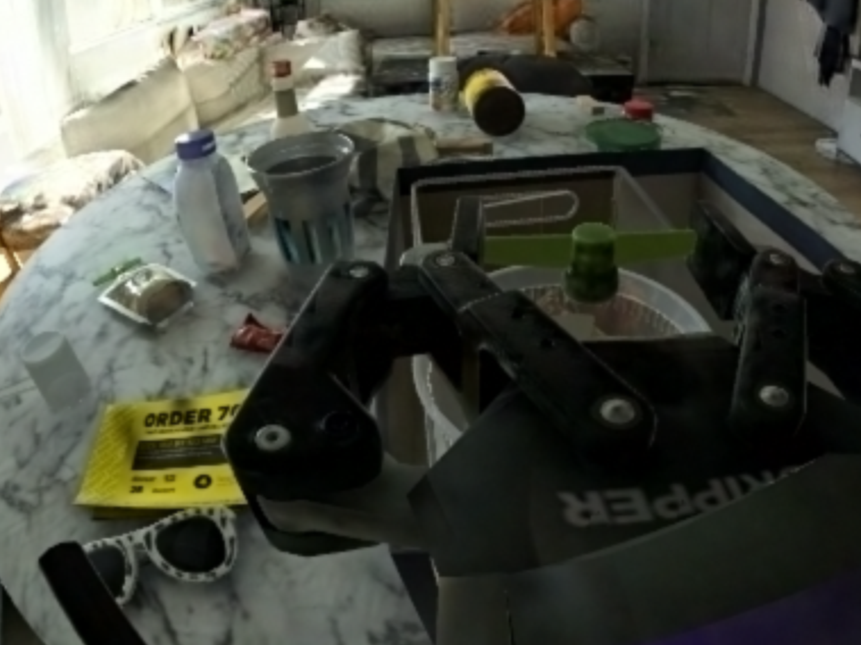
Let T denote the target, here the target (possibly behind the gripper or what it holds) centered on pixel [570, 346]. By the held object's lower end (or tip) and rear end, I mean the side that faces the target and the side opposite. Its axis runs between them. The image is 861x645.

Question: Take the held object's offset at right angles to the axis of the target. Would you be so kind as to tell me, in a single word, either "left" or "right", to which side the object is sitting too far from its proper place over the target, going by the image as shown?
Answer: right
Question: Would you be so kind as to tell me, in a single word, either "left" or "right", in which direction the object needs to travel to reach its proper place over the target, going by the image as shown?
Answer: left
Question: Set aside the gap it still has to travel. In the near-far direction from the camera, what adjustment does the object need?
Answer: Move it farther from the camera.
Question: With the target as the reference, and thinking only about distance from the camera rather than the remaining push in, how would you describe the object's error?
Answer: Closer to the camera than the target
